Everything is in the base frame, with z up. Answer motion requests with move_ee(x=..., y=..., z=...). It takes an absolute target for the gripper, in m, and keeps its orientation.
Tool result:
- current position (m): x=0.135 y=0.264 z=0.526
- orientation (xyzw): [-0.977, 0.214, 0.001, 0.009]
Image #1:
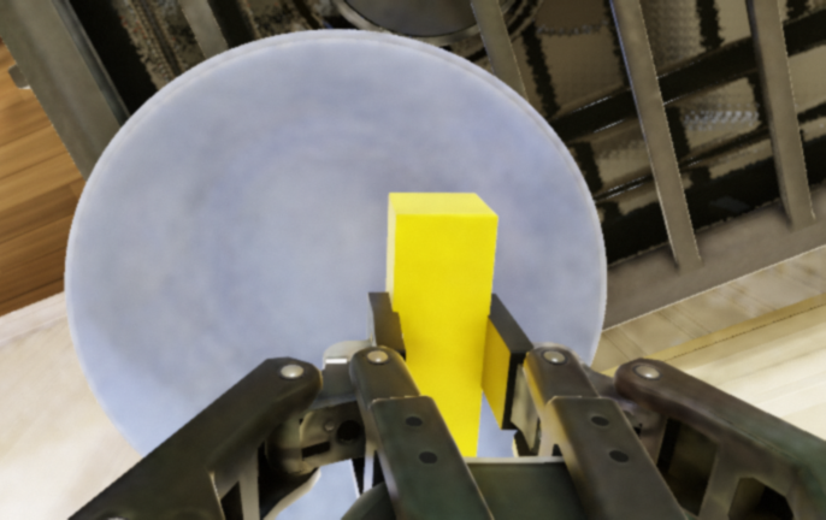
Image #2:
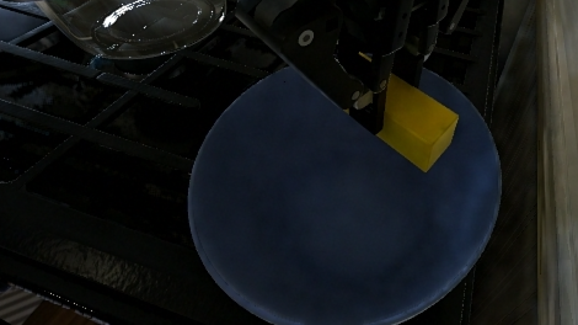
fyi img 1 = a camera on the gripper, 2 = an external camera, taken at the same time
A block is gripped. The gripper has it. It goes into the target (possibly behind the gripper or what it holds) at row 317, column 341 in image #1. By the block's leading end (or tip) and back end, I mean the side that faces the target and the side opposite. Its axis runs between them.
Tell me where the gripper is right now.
x=0.135 y=0.264 z=0.526
